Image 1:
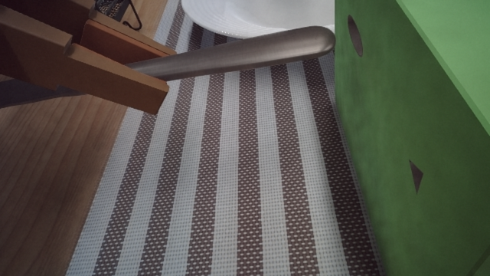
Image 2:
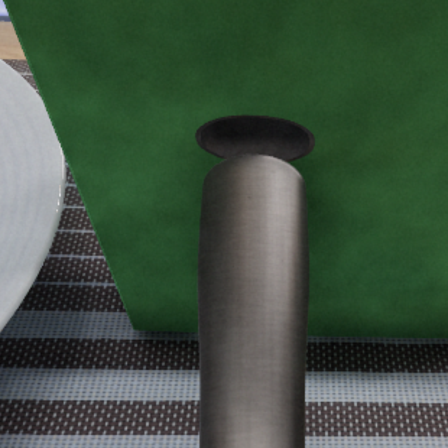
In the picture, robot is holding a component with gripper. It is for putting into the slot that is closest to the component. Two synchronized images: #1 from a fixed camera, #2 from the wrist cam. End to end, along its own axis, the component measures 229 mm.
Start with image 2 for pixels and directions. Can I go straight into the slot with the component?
Yes. It's lined up and straight, so push it straight in.
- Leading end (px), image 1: (335, 37)
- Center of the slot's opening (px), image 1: (354, 35)
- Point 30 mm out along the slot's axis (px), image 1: (274, 49)
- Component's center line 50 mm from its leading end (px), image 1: (206, 60)
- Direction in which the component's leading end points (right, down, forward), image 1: [0.98, -0.15, -0.12]
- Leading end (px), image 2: (255, 159)
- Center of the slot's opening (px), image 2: (255, 140)
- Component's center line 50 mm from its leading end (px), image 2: (250, 373)
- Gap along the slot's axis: 7.2 mm
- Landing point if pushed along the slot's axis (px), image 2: (256, 137)
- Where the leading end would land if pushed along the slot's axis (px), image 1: (354, 33)

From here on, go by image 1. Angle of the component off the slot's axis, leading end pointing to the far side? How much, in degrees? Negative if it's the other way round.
1
